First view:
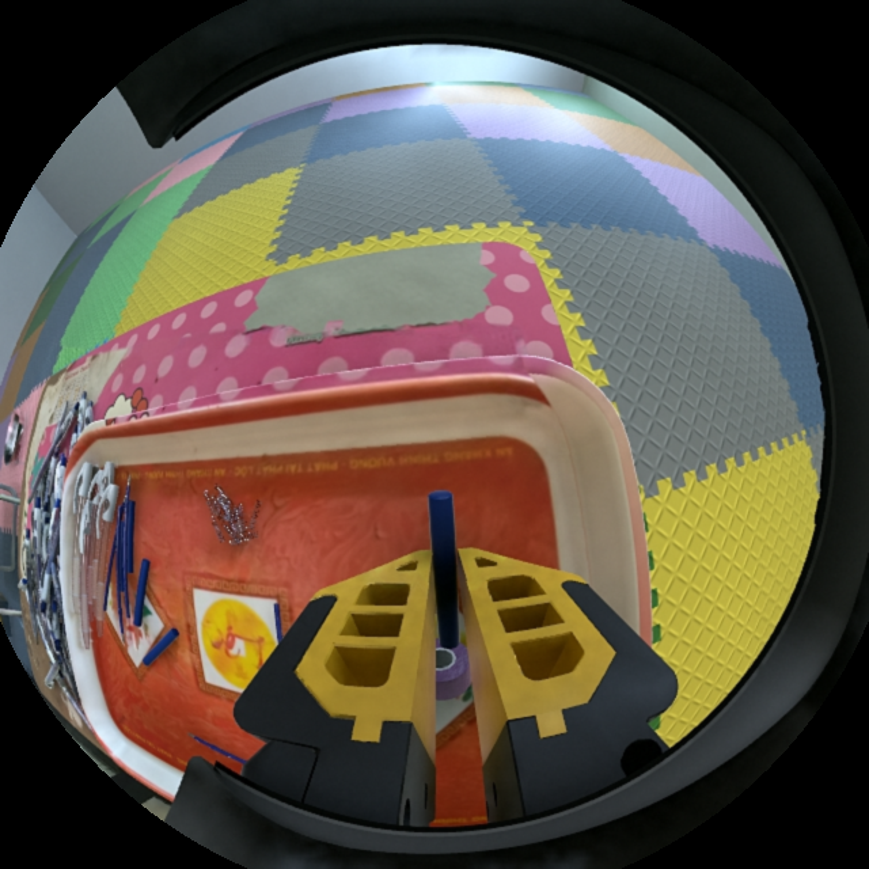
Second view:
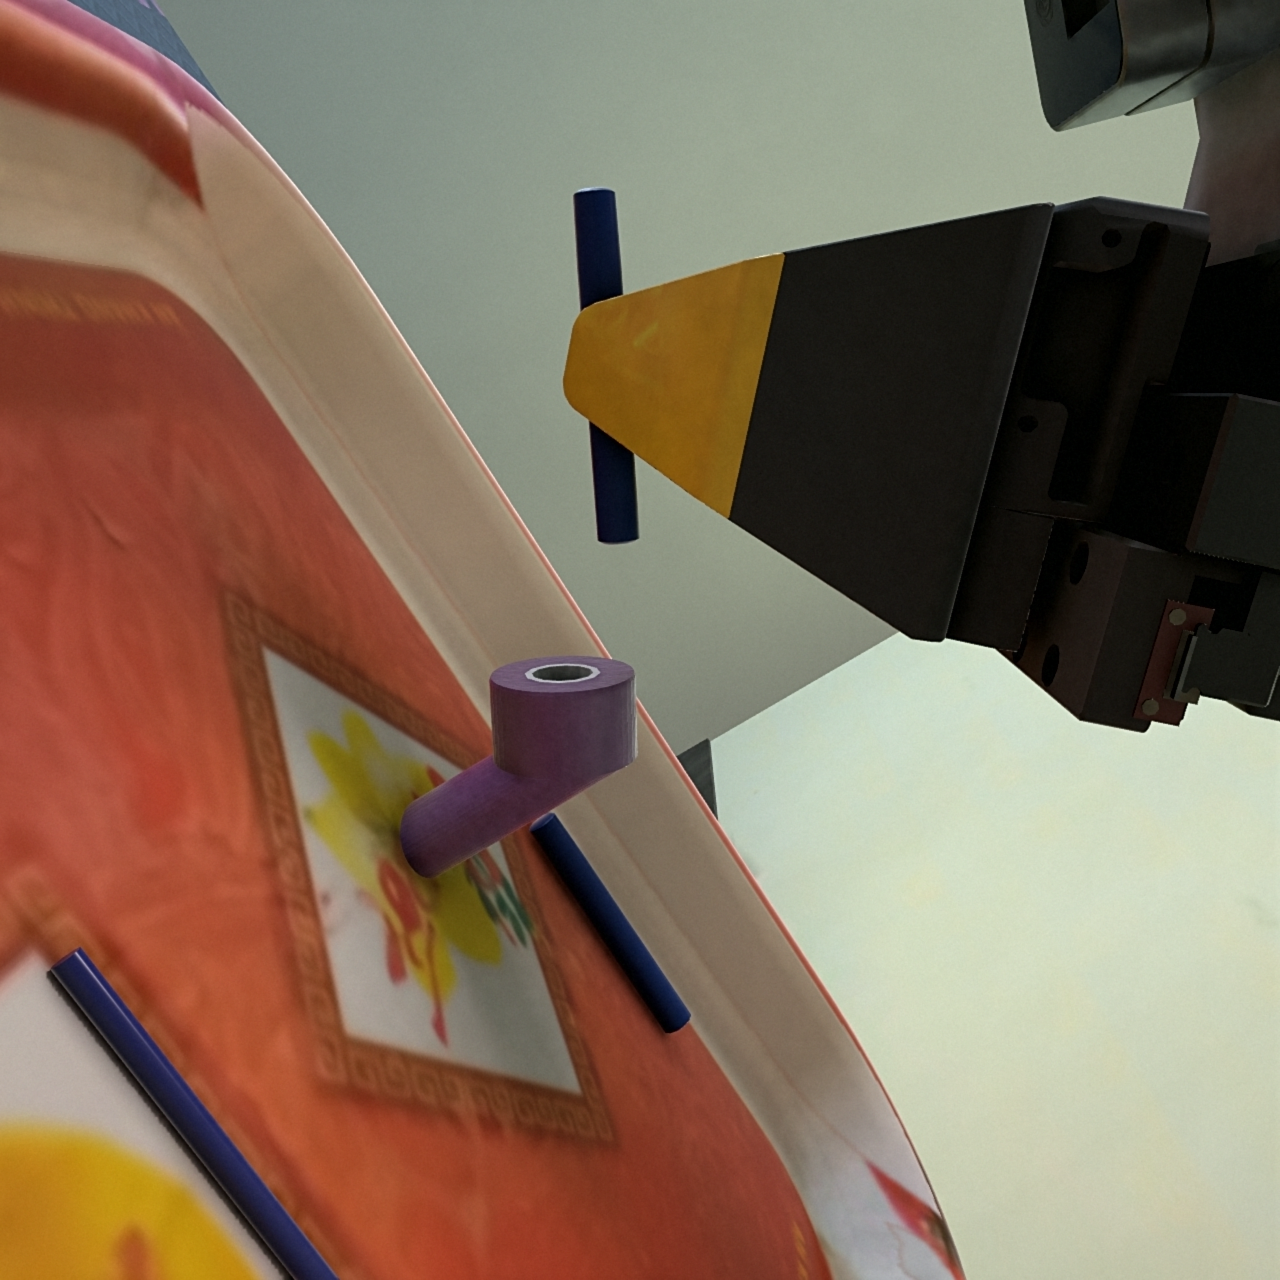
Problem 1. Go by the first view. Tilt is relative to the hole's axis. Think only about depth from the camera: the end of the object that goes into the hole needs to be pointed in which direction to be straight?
Away from the camera
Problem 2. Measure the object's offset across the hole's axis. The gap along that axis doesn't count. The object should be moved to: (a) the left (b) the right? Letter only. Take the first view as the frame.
a
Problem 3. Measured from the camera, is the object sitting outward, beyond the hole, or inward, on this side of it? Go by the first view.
Inward
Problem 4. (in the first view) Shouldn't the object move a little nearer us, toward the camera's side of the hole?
No
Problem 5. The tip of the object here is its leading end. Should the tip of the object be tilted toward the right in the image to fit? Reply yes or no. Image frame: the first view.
yes
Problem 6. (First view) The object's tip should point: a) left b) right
b
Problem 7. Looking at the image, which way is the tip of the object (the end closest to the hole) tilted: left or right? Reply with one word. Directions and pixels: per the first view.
left
